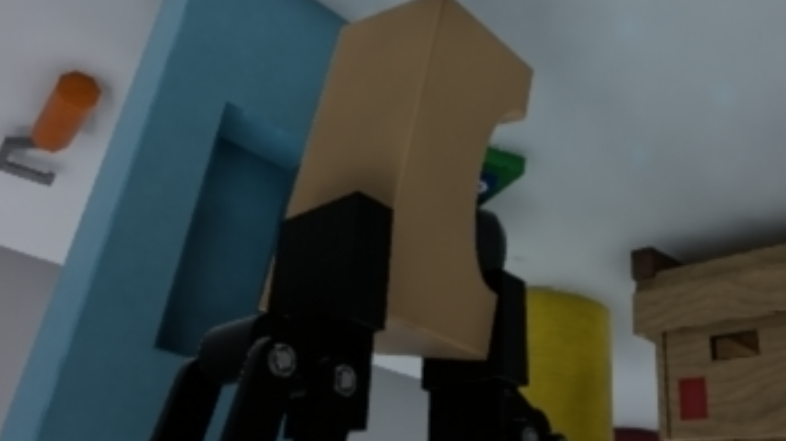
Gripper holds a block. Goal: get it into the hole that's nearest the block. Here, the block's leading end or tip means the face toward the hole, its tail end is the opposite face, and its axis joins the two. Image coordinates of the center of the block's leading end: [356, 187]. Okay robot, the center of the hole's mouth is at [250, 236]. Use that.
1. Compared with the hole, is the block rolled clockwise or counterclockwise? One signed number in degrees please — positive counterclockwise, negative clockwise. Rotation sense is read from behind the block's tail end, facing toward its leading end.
0
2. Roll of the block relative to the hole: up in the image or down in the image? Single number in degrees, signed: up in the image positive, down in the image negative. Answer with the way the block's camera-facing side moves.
0
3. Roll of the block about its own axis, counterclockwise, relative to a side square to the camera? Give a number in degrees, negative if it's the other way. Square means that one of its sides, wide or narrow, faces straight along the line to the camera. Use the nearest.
-31
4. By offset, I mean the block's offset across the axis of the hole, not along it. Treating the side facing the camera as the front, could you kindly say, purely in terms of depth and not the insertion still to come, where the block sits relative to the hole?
Behind it
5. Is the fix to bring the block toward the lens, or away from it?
Toward the lens, 2.0 mm.
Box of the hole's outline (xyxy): [153, 100, 325, 384]
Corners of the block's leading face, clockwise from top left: [339, 27], [431, 96], [373, 354], [255, 309]
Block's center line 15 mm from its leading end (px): [410, 178]
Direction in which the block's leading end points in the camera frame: [-0.73, 0.15, 0.67]
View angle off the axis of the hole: 34°
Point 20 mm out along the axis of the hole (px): [300, 217]
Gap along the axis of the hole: 3.76 cm
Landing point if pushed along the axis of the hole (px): [255, 228]
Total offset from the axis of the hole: 0.24 cm
